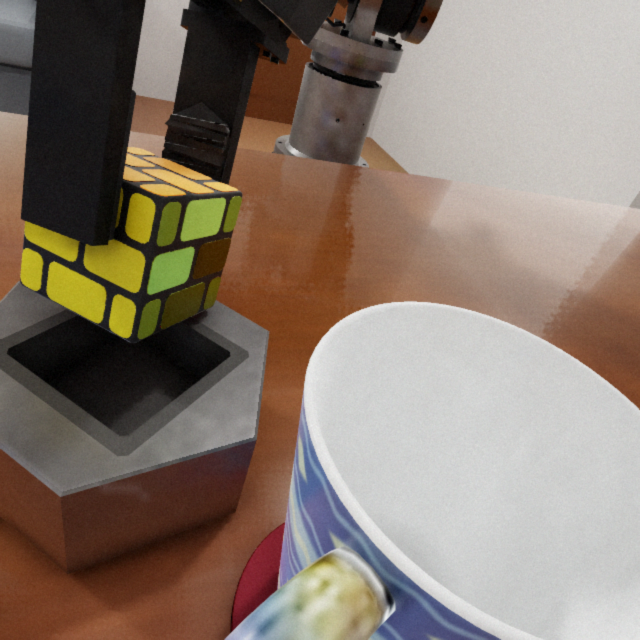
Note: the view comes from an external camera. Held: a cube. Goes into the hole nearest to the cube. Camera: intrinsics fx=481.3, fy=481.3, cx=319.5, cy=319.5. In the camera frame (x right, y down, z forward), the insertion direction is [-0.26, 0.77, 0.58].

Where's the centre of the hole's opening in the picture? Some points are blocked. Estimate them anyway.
[127, 352]

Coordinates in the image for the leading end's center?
[125, 297]

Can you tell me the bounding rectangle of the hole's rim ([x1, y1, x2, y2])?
[2, 290, 233, 439]

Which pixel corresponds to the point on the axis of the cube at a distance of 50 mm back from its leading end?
[147, 175]

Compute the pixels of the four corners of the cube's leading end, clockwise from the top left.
[15, 284], [119, 260], [215, 307], [132, 346]

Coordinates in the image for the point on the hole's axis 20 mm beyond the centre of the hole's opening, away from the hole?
[129, 310]

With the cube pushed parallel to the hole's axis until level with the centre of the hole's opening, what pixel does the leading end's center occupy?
[124, 310]

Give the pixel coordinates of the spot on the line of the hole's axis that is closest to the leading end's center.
[128, 338]

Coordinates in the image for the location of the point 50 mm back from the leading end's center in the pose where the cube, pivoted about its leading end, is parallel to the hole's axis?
[128, 180]

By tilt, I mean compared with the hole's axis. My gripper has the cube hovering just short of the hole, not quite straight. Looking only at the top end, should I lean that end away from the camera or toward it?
Toward the camera.

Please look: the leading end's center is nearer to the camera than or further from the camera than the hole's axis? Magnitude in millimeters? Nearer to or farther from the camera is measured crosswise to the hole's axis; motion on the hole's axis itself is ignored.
Further, 25 mm

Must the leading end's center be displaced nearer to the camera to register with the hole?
Yes

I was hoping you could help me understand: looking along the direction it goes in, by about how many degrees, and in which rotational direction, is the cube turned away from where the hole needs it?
5° counterclockwise

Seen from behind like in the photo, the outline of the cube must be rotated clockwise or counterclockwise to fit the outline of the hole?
clockwise

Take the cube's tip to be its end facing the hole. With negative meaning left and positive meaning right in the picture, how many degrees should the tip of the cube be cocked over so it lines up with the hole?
7°
